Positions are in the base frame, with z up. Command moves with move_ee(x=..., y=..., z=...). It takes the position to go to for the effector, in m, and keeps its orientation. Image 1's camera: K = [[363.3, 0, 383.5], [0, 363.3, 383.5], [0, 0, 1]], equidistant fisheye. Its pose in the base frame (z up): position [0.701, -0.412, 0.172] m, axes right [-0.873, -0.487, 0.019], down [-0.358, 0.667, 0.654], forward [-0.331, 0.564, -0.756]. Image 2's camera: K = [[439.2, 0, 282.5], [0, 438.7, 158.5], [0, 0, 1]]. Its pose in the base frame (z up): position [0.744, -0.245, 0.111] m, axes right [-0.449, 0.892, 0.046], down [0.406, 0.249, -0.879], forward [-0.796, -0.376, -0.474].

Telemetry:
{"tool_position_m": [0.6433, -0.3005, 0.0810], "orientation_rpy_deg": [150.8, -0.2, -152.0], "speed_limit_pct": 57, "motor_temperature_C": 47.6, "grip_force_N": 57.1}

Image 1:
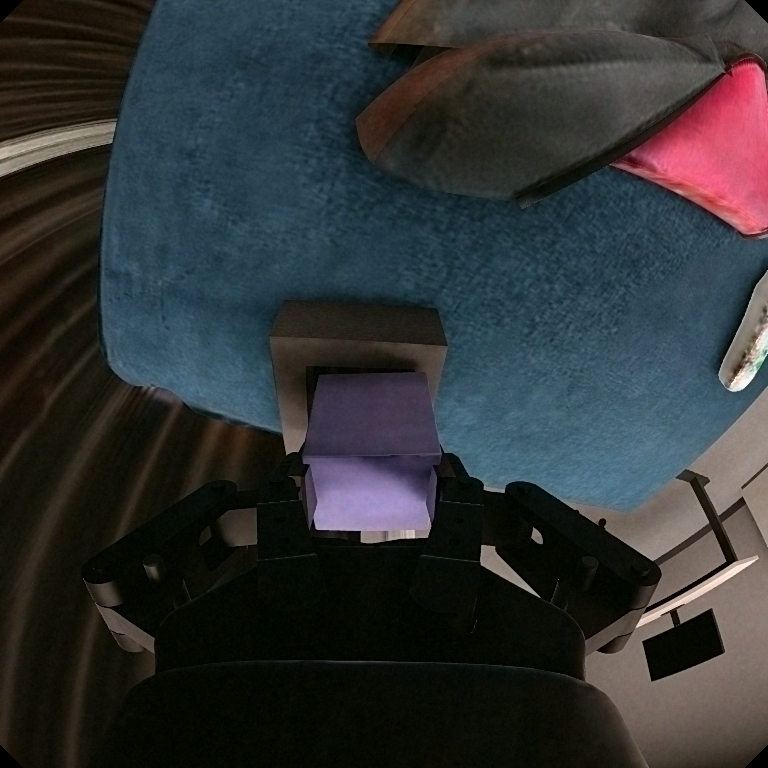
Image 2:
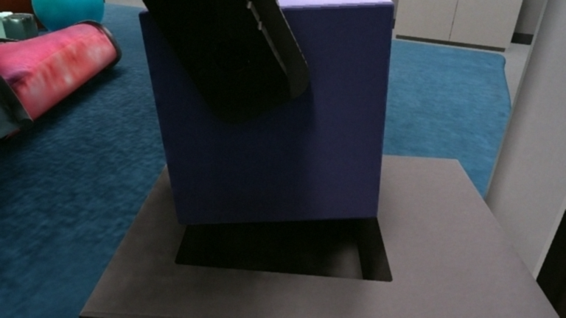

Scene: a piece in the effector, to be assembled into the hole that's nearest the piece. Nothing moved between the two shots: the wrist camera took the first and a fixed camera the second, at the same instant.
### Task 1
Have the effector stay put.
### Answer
move_ee(x=0.6433, y=-0.3005, z=0.0810)
